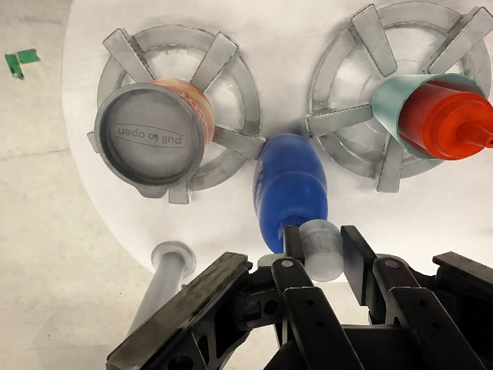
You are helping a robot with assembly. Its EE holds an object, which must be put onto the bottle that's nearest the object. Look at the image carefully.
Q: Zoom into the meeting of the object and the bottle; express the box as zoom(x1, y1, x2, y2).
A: zoom(260, 150, 390, 280)
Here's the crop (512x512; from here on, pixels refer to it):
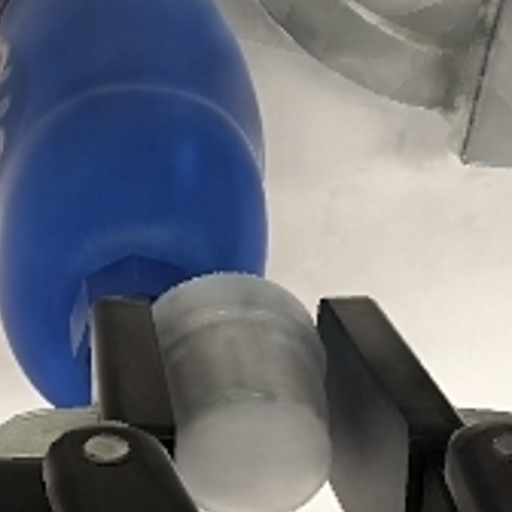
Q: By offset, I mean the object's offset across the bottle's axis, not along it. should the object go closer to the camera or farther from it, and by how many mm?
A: farther from the camera, 1.1 mm
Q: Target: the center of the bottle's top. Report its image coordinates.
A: x=144, y=354
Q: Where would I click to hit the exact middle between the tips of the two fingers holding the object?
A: x=228, y=367
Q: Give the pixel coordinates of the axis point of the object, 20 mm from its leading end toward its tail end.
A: x=248, y=442
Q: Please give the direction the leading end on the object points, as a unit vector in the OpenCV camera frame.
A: [0.05, -0.38, 0.92]
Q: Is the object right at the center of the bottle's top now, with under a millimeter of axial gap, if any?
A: no
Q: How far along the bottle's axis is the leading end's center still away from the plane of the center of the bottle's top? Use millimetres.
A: 5.0 mm
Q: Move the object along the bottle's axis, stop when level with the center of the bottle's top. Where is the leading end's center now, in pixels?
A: x=218, y=332
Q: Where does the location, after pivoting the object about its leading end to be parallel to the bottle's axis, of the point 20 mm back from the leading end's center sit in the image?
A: x=249, y=442
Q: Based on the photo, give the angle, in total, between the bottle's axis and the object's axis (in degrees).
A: 0.2 deg
